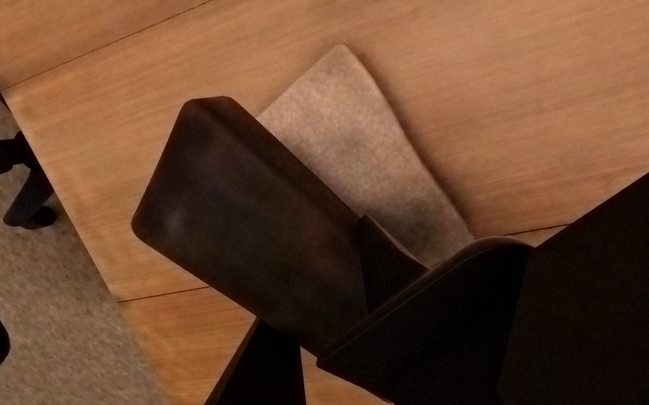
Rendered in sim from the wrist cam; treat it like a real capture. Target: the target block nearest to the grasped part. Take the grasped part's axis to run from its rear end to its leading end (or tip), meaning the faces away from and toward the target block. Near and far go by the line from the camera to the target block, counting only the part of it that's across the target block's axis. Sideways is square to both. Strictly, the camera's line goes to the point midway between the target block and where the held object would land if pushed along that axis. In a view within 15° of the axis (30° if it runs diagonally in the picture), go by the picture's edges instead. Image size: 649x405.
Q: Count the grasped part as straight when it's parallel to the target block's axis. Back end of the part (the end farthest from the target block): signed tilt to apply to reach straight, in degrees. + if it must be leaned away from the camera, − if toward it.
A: -2°
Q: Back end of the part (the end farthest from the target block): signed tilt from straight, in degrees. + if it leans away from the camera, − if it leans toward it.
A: 2°
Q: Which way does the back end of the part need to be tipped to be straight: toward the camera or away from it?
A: The back end needs to be tipped toward the camera.
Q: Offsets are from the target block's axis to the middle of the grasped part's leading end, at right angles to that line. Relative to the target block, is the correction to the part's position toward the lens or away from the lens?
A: Toward the lens
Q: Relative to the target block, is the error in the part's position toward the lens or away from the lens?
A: Away from the lens
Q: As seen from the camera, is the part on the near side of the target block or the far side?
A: far
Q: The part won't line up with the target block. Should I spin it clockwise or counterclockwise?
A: Spin it 8° clockwise.
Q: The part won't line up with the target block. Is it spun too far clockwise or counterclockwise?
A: It's spun 8° too far counterclockwise.
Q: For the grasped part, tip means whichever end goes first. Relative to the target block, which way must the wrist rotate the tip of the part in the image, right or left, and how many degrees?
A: Right, 11 degrees
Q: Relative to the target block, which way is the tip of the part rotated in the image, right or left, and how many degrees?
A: Left, 11 degrees
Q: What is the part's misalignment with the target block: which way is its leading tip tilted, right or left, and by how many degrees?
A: Left, 11 degrees
